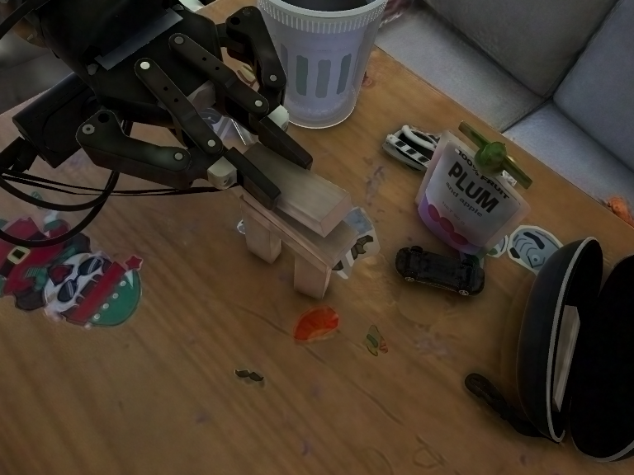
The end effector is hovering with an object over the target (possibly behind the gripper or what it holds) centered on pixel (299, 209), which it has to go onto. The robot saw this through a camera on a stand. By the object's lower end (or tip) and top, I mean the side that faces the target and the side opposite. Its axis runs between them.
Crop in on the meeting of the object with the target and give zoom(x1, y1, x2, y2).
zoom(160, 60, 420, 320)
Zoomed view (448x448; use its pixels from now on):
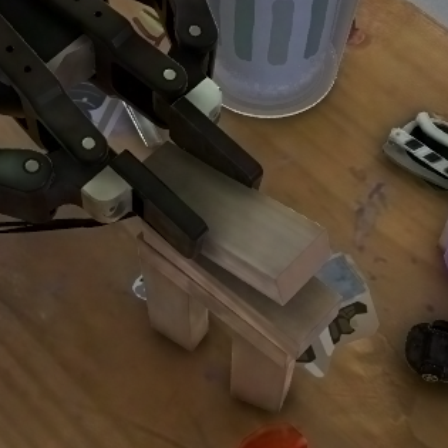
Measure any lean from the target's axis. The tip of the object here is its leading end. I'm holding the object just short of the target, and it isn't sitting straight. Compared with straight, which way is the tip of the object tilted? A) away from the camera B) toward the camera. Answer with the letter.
B
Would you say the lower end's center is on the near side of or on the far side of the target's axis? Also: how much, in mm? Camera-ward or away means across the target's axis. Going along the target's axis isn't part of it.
Far side, 2.9 mm
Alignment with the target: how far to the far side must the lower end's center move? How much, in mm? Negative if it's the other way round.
-2.9
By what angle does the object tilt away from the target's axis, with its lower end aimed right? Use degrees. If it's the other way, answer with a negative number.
14
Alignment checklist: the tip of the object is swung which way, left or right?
right
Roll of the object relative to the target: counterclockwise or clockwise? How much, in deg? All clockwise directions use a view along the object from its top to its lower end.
Clockwise, 1°
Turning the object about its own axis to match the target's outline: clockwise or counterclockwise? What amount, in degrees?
Counterclockwise, 1°
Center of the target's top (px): [240, 257]
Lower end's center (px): [226, 231]
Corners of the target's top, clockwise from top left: [138, 218], [186, 177], [345, 297], [299, 346]
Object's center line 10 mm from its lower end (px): [219, 212]
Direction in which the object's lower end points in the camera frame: [0.18, 0.56, 0.81]
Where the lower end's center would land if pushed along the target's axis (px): [225, 250]
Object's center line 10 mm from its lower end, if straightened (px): [226, 215]
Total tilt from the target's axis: 16°
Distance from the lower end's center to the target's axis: 6.0 mm
